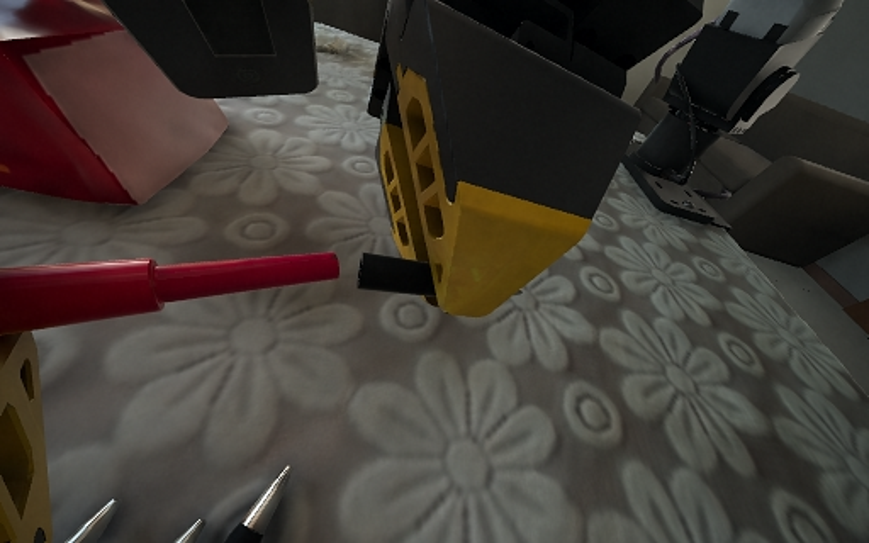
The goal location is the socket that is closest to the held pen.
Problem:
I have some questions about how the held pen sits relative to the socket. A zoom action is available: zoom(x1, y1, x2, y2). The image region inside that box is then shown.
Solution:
zoom(210, 150, 400, 340)
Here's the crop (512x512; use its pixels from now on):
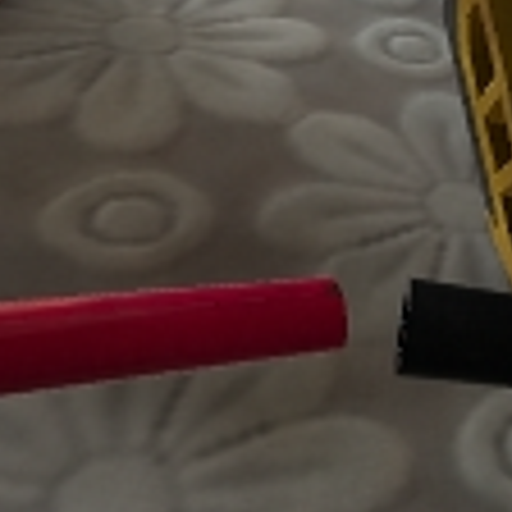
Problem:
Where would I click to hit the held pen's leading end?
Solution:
(335, 313)
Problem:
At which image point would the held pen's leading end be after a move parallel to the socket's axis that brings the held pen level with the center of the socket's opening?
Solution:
(402, 322)
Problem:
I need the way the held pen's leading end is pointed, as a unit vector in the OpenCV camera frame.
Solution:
[0.80, -0.12, 0.59]
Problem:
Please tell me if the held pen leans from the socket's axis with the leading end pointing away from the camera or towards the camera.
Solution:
away
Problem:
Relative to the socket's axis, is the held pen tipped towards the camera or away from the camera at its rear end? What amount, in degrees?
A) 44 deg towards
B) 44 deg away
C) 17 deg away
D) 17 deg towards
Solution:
D
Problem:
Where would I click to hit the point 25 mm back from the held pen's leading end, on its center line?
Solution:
(27, 347)
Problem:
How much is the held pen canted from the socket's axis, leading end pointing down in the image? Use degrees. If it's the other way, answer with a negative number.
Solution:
-14
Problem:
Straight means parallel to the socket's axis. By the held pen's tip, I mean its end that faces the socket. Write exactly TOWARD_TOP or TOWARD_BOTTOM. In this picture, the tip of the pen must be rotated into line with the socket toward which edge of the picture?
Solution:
TOWARD_BOTTOM
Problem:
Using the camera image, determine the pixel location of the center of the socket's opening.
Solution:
(402, 326)
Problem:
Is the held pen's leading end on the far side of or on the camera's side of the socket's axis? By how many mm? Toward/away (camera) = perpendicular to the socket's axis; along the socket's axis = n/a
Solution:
Unclear from this view: probably between 21.0 mm to the camera's side and 6.0 mm to the far side. I'd look again from closer, or from another side.
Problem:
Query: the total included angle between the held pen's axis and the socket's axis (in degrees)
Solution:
22 deg
